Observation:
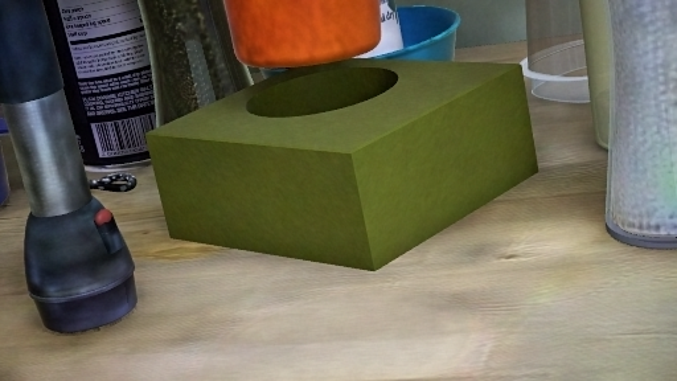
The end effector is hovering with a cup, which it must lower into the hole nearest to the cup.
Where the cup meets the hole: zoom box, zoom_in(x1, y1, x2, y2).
zoom_in(180, 0, 470, 290)
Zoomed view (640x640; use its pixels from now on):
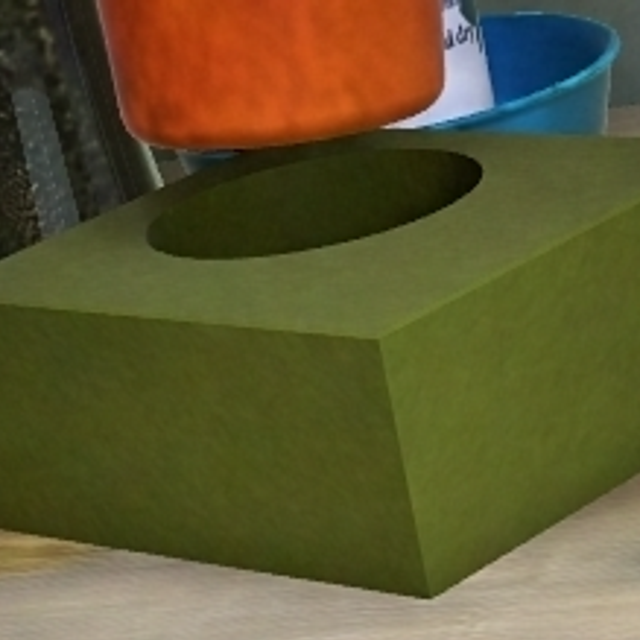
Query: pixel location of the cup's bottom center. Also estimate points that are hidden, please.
[286, 123]
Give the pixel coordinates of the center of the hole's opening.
[313, 202]
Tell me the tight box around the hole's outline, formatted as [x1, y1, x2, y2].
[145, 149, 483, 259]
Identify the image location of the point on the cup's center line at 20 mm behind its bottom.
[274, 25]
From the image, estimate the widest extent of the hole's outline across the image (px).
344 px
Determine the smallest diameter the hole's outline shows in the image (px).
88 px
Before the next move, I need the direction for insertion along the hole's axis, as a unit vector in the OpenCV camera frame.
[0.19, 0.93, 0.32]
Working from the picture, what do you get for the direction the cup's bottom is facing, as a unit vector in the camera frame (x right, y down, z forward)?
[0.12, 0.96, 0.24]
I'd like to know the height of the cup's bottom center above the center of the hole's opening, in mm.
18.0 mm
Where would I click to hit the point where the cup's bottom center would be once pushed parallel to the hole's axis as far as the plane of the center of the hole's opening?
[304, 207]
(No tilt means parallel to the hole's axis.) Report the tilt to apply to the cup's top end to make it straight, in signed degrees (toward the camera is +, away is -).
+5°
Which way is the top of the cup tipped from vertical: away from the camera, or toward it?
away
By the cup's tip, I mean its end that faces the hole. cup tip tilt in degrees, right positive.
-4
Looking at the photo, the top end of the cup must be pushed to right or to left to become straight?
left
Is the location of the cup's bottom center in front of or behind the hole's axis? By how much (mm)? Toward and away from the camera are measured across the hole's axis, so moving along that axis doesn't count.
Hard to tell from this view: somewhere between 5.0 mm in front and 6.0 mm behind. I'd look again from closer, or from another side.
